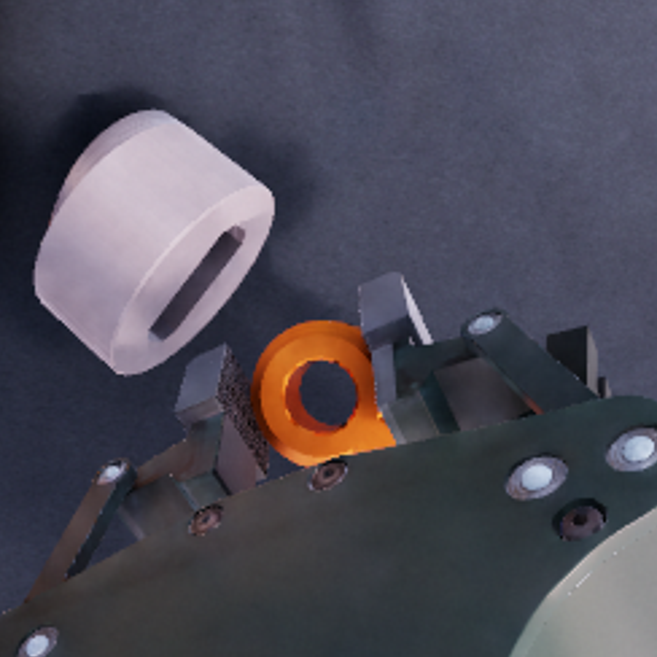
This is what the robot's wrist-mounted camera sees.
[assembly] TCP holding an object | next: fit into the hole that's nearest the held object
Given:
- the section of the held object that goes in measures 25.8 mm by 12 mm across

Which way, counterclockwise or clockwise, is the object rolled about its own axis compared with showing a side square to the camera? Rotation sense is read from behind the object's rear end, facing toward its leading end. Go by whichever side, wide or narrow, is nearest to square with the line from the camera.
counterclockwise
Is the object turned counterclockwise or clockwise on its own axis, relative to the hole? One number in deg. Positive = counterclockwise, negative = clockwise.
3
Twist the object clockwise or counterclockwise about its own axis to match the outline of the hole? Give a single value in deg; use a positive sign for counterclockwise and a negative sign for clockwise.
-3
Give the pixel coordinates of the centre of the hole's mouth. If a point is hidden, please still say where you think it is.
[197, 284]
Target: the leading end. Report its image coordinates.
[270, 348]
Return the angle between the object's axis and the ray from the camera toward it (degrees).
79
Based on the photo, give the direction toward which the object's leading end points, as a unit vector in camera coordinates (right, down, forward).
[-0.78, -0.60, 0.16]
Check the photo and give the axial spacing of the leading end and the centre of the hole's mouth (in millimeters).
19.0
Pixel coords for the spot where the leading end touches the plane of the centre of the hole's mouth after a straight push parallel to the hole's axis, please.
[194, 284]
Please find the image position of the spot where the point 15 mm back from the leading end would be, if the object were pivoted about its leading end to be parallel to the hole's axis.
[334, 401]
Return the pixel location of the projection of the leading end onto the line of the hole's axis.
[273, 348]
